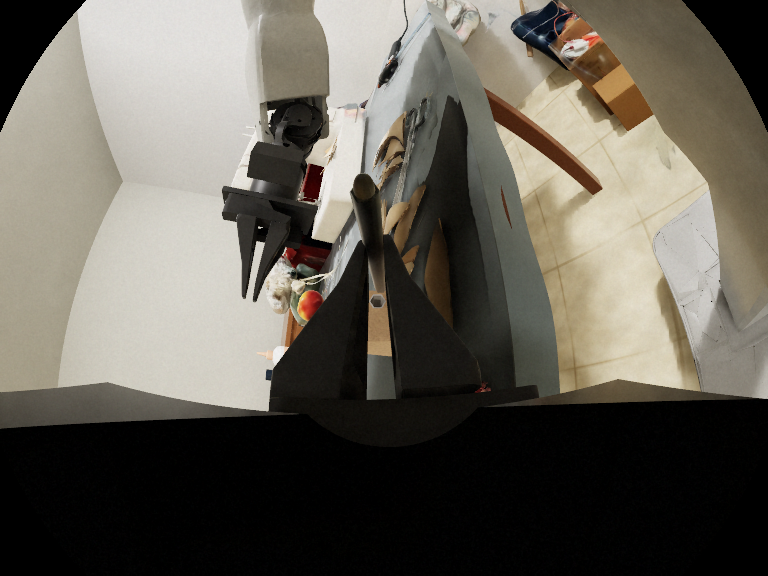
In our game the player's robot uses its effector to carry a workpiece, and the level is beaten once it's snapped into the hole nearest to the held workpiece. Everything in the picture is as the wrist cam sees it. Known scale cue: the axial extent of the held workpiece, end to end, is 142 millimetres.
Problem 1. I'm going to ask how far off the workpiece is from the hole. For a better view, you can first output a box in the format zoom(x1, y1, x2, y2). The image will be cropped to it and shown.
zoom(330, 230, 430, 330)
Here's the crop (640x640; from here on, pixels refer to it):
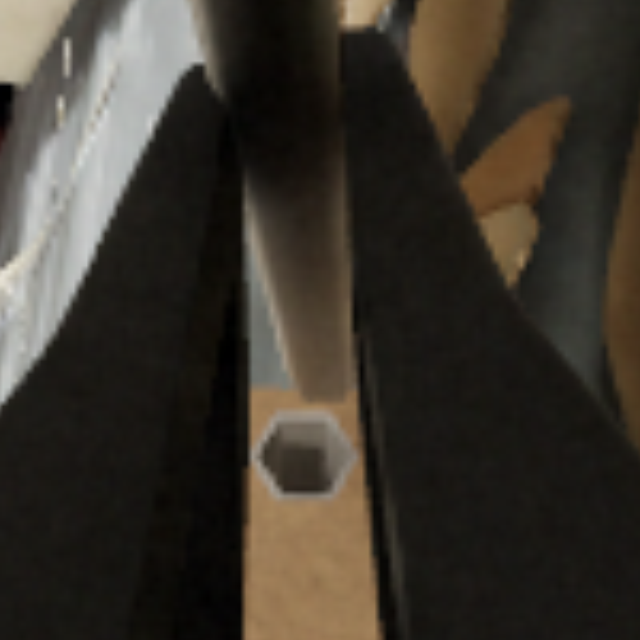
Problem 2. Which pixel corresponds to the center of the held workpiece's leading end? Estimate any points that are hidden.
x=324, y=370
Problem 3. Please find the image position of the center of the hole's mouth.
x=303, y=456
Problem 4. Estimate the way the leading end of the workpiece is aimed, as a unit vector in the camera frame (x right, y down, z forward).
[0.02, 0.21, 0.98]
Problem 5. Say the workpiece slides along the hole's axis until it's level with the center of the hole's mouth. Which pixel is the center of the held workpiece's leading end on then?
x=319, y=480
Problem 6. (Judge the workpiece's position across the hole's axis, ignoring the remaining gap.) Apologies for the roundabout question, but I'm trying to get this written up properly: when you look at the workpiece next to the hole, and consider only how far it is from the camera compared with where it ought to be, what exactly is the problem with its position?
It's too close to the camera
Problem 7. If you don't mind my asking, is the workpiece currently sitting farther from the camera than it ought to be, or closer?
closer
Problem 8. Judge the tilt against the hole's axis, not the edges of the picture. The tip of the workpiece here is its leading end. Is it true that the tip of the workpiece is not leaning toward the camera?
Yes
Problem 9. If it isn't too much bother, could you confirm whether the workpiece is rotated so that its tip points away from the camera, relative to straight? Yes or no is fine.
Yes
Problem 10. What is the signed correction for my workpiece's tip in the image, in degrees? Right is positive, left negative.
-3°
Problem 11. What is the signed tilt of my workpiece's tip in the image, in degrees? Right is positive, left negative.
3°
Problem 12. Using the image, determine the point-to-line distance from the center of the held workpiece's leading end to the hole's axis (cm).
0.4
